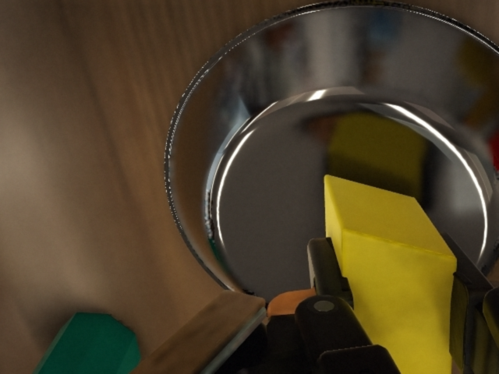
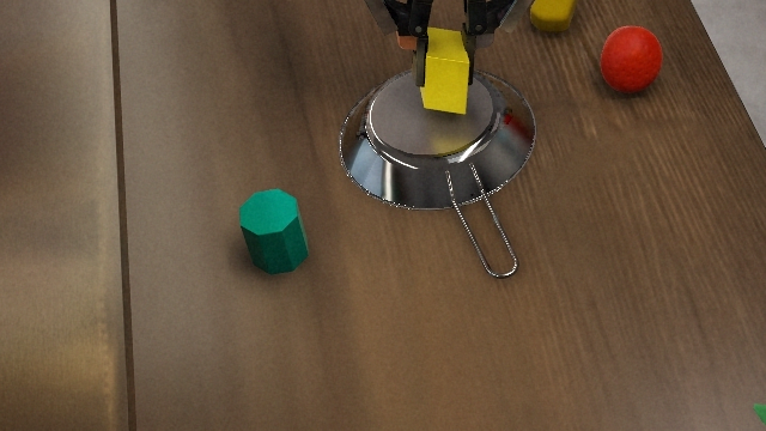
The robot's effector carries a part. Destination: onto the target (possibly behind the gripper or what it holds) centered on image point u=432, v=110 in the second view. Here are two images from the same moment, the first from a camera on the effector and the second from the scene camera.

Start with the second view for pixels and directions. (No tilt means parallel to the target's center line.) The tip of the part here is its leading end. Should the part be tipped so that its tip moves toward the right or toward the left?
Its tip should move toward the right.
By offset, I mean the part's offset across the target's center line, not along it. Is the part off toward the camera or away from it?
away
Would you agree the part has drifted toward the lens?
No
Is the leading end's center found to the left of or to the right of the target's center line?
right
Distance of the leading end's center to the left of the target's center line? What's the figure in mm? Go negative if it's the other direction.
-7.0
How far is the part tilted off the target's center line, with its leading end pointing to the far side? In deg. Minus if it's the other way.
-10
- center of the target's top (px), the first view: (347, 232)
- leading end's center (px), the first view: (370, 245)
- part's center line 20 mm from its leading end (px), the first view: (382, 277)
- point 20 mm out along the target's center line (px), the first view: (345, 270)
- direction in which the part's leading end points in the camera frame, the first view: [0.02, -0.34, 0.94]
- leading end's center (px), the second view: (441, 95)
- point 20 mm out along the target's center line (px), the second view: (429, 89)
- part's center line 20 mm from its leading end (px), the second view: (442, 70)
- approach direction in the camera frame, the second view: [0.13, 0.65, 0.75]
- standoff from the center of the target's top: 10.3 mm
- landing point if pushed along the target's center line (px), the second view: (442, 106)
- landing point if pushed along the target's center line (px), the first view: (370, 227)
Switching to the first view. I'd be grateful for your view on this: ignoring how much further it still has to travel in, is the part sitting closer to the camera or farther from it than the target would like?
closer
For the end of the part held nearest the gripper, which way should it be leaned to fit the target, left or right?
left
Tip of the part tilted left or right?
Left
